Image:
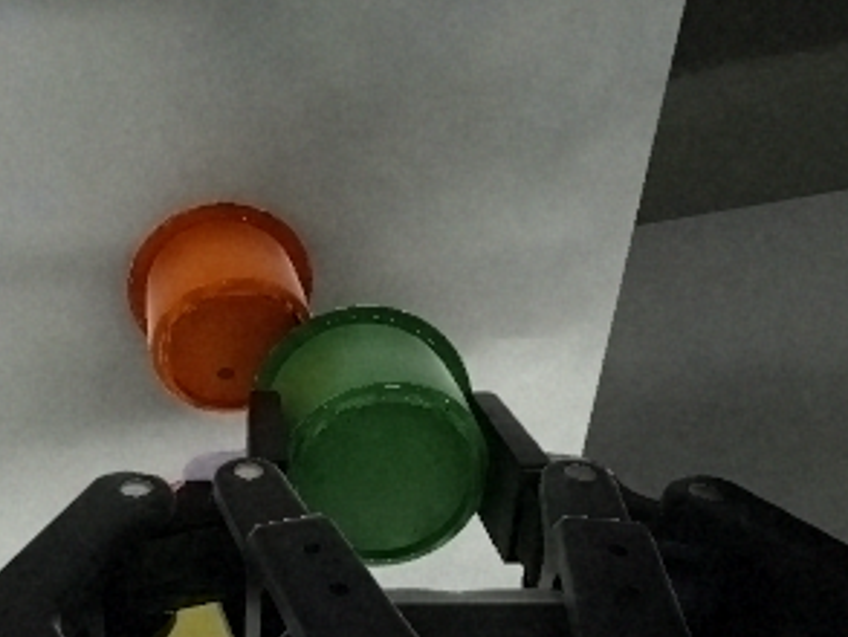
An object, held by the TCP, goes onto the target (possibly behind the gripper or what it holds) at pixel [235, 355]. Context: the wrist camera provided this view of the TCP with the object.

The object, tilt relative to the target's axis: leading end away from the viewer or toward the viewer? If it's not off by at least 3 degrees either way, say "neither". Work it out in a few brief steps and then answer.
If it were straight, the object would be seen about 43° from end-on
It's seen about 26° from end-on
Its tail end leans 43 - 26 = 17° toward the viewer, so its leading end points away from the viewer
Final answer: away
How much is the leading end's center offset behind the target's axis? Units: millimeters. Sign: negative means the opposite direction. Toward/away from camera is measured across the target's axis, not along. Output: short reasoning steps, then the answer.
Leading end at (359, 410), target at (235, 355)
Gap along the axis ≈ 11.4 mm
Pushed straight on, it lands at (348, 383)
Its miss has a component of 59.7 px away from the viewer
Scale that way ≈ 3.11 px/mm
Offset = 59.7 / 3.11 = 19.2 mm
Final answer: 19.2
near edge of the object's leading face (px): (332, 308)
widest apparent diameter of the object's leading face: 223 px
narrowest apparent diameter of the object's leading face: 199 px
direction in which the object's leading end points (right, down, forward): [-0.03, -0.39, 0.92]
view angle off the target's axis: 36 degrees
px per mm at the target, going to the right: 4.1
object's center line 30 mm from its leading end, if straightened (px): (394, 498)
